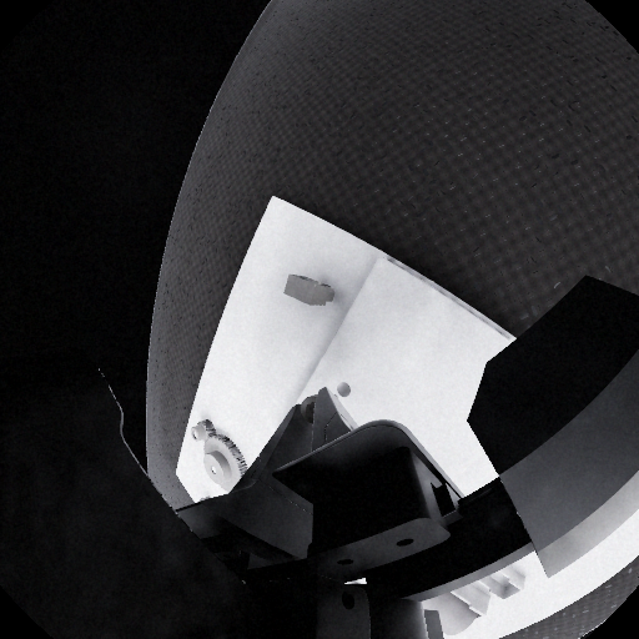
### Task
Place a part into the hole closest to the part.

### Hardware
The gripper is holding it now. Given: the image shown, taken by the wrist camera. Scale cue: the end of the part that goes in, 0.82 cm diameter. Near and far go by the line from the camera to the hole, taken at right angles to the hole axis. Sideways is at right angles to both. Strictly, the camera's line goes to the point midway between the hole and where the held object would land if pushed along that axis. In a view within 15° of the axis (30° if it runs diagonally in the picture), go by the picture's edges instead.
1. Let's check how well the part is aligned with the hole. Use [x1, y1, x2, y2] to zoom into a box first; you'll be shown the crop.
[290, 300, 420, 430]
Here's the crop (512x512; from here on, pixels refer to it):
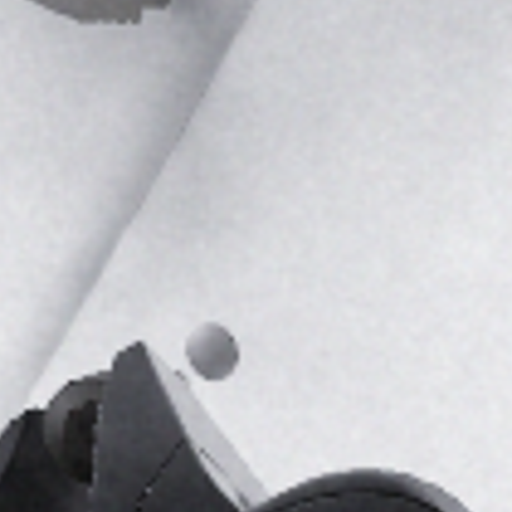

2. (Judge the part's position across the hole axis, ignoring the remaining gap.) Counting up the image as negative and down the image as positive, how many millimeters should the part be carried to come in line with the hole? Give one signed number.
-3 mm

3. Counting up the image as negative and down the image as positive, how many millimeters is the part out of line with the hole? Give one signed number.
+3 mm

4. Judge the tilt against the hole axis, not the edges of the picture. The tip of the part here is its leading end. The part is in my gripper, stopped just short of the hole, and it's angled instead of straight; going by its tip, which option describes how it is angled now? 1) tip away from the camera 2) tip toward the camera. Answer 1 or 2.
1

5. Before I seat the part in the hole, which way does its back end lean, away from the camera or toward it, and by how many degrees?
Toward the camera, by 16 degrees.

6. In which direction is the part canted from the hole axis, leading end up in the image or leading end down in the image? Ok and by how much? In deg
0°

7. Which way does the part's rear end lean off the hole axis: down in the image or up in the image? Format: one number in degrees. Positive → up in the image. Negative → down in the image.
0

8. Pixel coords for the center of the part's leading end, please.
(167, 396)

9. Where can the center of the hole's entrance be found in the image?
(211, 352)

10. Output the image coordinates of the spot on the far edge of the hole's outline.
(188, 362)

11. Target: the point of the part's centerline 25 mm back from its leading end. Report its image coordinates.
(101, 427)

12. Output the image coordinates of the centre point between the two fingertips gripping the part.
(98, 412)

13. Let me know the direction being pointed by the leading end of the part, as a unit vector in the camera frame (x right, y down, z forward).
[0.35, 0.12, 0.93]

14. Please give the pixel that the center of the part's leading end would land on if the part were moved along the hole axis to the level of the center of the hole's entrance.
(219, 371)
